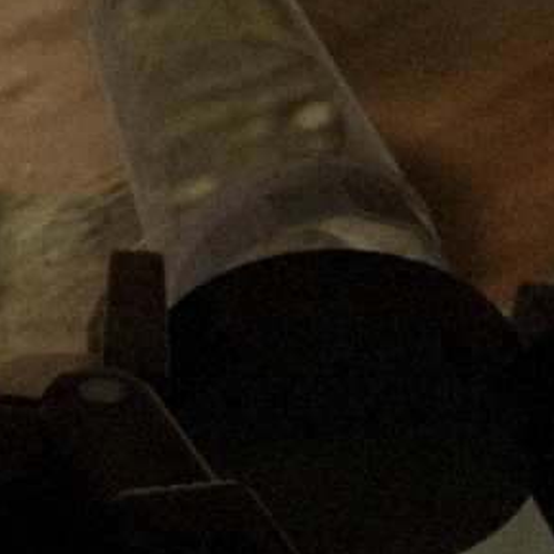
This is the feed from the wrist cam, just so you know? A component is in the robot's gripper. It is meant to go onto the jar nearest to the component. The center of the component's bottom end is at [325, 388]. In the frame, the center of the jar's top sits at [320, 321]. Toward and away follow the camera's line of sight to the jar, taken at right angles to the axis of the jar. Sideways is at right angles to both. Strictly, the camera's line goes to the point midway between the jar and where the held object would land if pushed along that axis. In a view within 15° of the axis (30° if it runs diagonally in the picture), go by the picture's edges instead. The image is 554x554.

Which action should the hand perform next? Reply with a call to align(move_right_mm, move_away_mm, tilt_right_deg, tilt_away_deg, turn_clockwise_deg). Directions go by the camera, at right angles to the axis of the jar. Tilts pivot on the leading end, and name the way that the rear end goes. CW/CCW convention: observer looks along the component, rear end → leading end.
align(3.3, 17.4, 13, 2, 0)
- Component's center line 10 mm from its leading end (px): [332, 449]
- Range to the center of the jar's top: 20.1 cm
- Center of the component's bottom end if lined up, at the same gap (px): [382, 455]
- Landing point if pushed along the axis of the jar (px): [267, 256]
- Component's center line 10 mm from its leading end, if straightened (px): [350, 445]
